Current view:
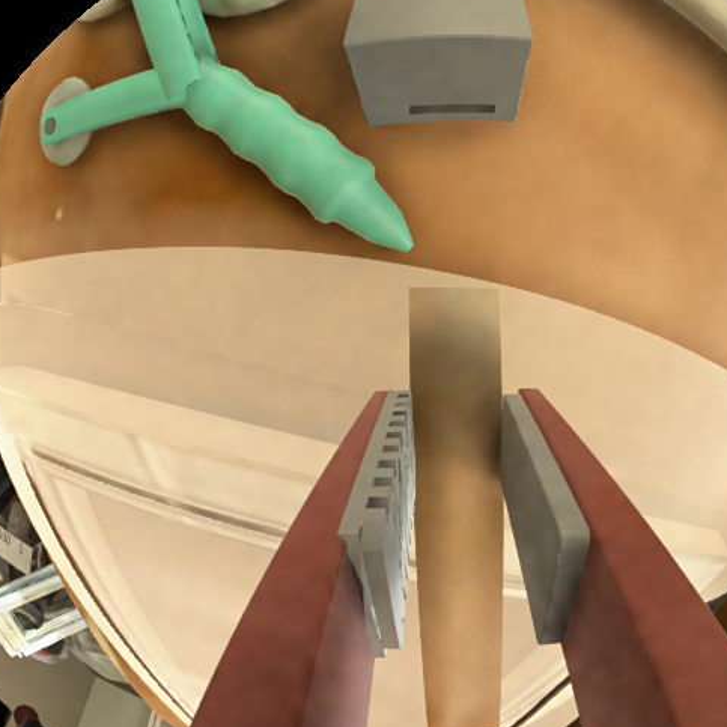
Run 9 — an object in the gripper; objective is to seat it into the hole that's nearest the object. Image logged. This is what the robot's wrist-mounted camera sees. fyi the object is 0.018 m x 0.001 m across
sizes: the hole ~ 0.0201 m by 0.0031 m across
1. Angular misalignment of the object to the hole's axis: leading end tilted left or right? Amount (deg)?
0°
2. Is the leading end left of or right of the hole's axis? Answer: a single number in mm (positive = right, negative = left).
-0.3
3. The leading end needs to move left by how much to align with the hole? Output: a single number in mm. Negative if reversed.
-0.3
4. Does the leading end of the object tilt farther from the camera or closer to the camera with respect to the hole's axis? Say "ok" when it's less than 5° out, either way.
ok
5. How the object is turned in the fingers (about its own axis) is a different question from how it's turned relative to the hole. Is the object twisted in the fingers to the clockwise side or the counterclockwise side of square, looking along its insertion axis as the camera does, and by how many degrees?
the clockwise side, 5 degrees
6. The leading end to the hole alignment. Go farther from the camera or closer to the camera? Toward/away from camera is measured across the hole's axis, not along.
Closer
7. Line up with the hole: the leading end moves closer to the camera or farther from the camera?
Closer
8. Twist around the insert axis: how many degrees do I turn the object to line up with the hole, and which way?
7°, counterclockwise
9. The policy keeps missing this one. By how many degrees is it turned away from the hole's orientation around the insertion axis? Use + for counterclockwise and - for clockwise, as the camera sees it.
-7°
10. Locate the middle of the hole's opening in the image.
[451, 108]
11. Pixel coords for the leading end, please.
[454, 288]
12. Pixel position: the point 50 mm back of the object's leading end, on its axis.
[459, 536]
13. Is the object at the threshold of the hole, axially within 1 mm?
No
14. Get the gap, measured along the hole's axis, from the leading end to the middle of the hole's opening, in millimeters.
47.6 mm
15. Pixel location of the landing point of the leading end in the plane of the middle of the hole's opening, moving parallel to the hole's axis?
[450, 117]
